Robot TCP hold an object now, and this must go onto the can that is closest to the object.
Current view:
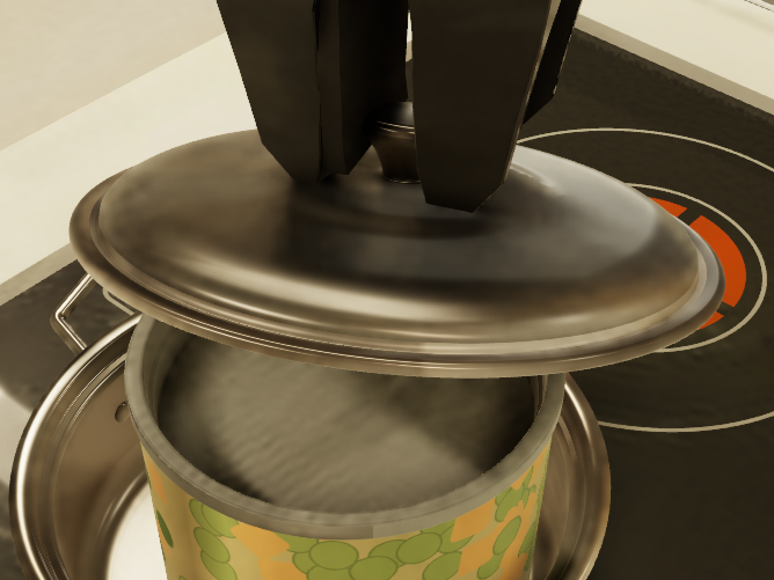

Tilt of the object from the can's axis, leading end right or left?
left

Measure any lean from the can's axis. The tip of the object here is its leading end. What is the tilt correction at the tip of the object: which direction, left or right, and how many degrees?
Right, 4°

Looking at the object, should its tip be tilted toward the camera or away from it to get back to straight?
away

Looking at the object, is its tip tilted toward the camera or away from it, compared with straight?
toward

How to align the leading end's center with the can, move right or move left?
left

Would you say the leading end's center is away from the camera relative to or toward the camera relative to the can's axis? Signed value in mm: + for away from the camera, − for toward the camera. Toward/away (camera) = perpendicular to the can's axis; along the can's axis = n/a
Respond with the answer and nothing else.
2

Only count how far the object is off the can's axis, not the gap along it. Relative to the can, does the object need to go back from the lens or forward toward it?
Forward toward the lens, 2 mm.

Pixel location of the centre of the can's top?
[345, 355]

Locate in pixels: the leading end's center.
[399, 239]

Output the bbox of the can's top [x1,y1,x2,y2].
[123, 219, 565, 526]

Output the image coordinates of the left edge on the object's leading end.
[75, 215]

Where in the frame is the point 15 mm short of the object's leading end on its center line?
[409, 134]

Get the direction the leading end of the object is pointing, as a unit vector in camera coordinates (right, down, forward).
[-0.08, 0.88, 0.47]

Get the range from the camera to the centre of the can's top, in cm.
19.6 cm

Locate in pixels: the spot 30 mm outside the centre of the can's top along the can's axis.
[343, 193]

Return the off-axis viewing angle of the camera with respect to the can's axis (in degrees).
46 deg

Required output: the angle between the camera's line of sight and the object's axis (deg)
71 deg

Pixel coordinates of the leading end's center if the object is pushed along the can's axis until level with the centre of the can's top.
[397, 344]

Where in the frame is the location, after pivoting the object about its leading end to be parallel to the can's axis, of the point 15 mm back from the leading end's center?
[401, 150]
